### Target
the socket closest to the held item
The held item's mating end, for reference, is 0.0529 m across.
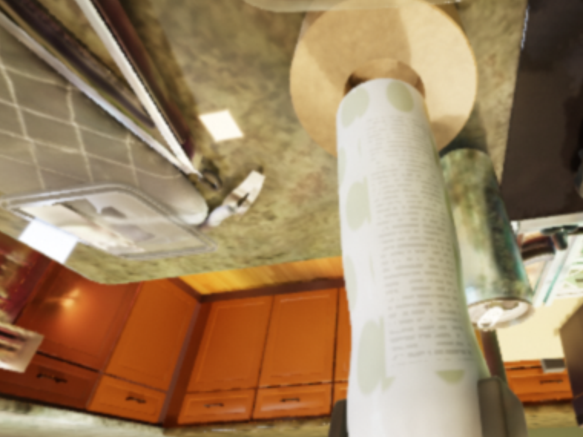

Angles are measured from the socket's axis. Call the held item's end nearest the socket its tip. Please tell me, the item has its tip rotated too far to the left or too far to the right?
Too far to the left.
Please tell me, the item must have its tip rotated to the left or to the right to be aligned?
To the right.
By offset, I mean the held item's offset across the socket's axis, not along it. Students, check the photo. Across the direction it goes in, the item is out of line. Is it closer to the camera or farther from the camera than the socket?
Closer
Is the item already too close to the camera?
Yes
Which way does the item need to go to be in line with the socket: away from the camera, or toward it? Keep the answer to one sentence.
It needs to go away from the camera.
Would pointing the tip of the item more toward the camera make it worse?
Yes
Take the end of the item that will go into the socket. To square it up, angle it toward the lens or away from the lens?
Away from the lens
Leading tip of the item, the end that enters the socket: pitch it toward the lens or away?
Away
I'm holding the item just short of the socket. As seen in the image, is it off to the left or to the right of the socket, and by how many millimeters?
To the left, 1.8 mm
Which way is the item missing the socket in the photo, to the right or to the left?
It's missing it to the left.
